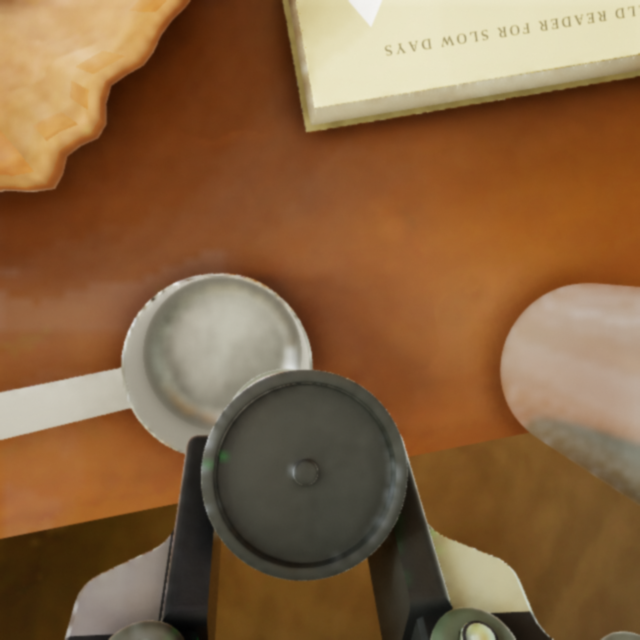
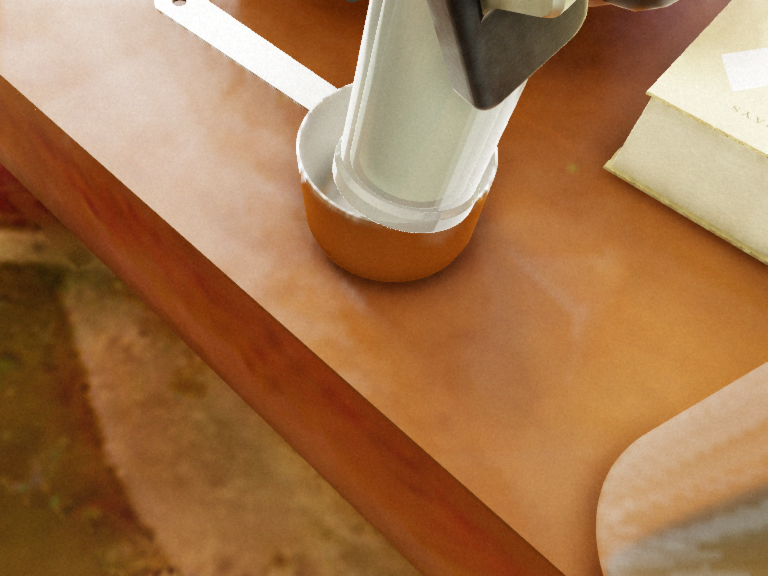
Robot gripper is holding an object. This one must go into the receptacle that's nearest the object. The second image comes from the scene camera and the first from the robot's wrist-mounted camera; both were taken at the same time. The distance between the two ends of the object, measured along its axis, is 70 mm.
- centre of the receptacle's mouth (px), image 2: [398, 144]
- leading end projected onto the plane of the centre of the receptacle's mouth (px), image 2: [399, 214]
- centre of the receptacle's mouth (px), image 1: [218, 368]
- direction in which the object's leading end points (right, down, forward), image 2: [-0.22, 0.60, 0.77]
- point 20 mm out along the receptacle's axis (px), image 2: [404, 82]
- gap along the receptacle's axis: 12.6 mm
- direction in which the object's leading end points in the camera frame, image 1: [-0.10, 0.09, 0.99]
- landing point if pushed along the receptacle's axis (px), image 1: [283, 417]
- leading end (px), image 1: [285, 430]
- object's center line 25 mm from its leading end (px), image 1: [290, 440]
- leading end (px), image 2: [404, 179]
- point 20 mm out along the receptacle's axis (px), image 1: [212, 383]

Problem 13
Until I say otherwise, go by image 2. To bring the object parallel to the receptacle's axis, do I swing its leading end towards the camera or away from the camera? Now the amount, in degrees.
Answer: 7.9 degrees away

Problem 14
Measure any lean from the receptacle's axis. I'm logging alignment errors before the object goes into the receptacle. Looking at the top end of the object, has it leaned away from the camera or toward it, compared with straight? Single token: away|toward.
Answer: away
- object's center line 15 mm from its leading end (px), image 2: [422, 125]

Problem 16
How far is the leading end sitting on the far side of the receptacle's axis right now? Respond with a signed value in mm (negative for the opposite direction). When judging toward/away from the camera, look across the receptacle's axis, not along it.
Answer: -23.8

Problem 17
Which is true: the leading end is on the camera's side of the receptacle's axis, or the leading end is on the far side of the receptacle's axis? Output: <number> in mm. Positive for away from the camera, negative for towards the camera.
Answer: -23.8

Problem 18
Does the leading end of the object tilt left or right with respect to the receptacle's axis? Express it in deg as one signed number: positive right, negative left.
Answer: -8.5

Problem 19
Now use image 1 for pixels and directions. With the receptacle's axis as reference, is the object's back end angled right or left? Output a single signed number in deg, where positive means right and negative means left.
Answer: 0.5

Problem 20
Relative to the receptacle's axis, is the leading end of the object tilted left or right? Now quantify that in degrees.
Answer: 0.5 degrees left
